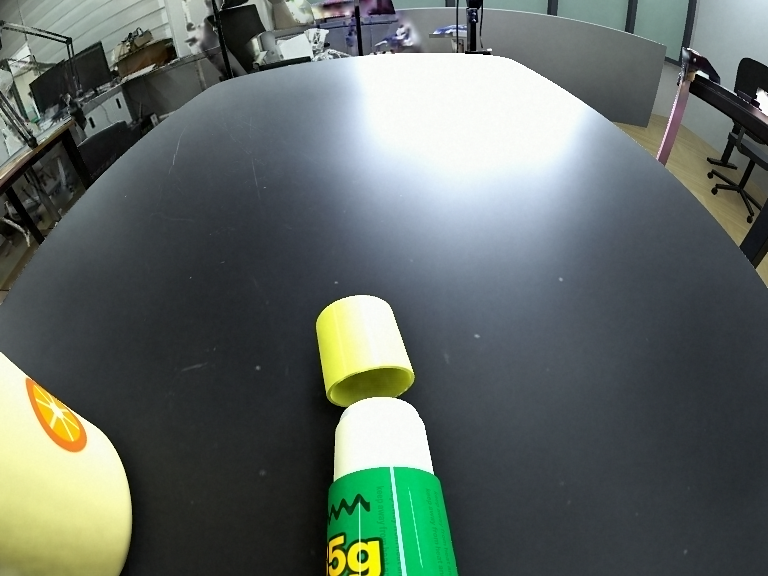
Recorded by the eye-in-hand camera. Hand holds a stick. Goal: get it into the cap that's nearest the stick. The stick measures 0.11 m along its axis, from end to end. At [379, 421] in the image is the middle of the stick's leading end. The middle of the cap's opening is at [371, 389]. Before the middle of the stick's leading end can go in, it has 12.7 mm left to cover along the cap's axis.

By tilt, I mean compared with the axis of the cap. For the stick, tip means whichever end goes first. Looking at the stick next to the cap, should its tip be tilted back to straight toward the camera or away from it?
Its tip should be tilted back toward the camera.

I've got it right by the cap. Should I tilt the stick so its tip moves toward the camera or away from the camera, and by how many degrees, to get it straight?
Tip toward the camera, 19.7°

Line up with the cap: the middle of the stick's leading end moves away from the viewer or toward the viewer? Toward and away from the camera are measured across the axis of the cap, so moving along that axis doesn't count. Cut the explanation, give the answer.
away

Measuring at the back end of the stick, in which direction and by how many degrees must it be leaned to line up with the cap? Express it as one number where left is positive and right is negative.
-8.1°

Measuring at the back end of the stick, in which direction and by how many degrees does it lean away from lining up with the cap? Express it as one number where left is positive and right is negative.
+8.1°
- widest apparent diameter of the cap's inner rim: 82 px
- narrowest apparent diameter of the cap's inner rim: 33 px
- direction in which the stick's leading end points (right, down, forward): [-0.07, -0.48, 0.87]
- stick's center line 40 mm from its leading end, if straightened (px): [414, 545]
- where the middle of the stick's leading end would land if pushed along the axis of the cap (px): [370, 386]
